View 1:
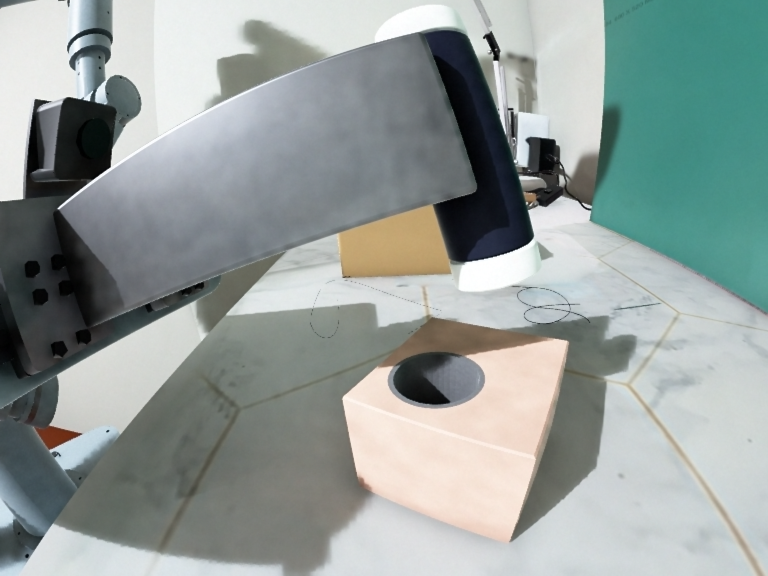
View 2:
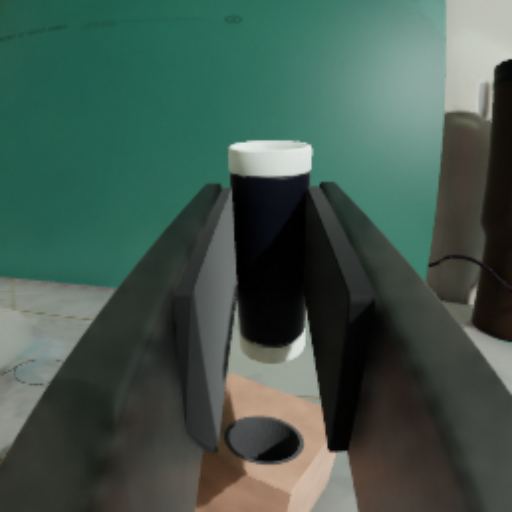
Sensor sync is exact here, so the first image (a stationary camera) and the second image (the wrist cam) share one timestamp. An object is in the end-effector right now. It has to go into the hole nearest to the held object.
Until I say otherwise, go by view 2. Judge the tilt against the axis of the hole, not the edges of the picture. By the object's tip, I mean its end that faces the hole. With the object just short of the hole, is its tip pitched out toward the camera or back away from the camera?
Back away from the camera
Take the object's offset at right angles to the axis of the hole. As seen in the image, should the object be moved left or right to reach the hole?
Right
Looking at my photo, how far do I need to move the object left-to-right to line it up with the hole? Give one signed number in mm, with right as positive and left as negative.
+1.4 mm
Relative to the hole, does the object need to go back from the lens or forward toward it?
Forward toward the lens, 13.8 mm.
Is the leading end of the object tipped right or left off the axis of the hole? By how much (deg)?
Right, 6.4°
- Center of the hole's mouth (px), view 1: (436, 377)
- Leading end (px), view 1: (498, 276)
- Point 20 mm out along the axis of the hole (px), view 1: (435, 300)
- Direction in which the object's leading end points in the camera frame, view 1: [0.30, 0.93, 0.20]
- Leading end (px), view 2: (272, 343)
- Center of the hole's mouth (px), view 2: (264, 438)
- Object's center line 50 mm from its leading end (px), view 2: (270, 173)
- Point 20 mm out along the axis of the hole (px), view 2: (272, 380)
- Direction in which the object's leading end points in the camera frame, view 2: [0.00, 0.85, 0.53]
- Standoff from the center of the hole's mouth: 24.7 mm
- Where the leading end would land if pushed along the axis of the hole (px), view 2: (263, 412)
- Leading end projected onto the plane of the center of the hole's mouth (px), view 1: (493, 372)
